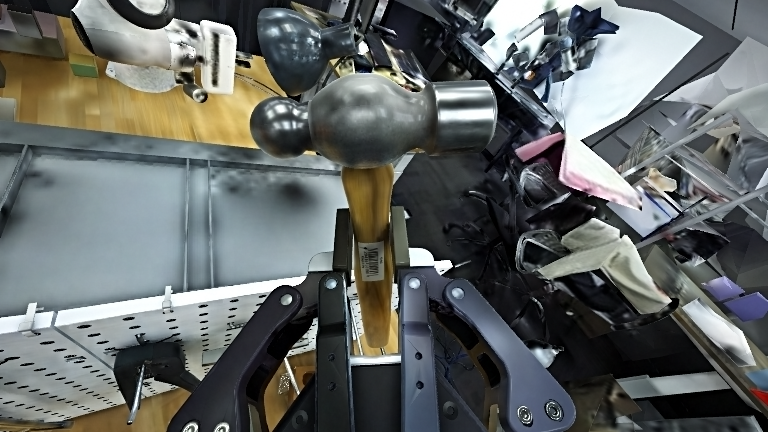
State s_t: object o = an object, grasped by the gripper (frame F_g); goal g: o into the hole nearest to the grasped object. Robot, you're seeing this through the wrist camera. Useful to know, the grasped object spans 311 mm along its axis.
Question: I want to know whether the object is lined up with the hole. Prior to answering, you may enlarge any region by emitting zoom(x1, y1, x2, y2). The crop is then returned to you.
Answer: zoom(230, 192, 470, 432)
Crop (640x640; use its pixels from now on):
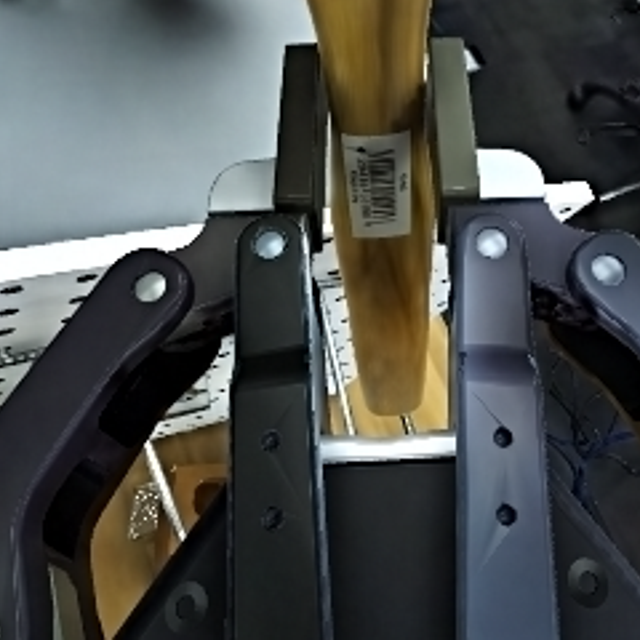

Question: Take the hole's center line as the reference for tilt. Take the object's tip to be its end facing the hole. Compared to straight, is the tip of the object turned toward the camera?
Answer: No

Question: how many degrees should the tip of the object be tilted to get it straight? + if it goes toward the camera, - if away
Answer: +23°

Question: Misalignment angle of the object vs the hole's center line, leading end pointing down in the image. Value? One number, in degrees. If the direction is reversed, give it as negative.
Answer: +13
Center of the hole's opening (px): (216, 497)
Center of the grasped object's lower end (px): (393, 391)
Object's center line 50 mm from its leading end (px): (391, 357)
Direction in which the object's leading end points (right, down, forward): [0.00, 0.63, 0.78]
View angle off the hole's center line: 15°

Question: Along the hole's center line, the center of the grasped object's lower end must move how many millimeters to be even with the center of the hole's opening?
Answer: Unclear at this size: roughly 271 to 338 mm. A closer look would settle it.
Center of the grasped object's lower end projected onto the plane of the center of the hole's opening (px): (216, 497)
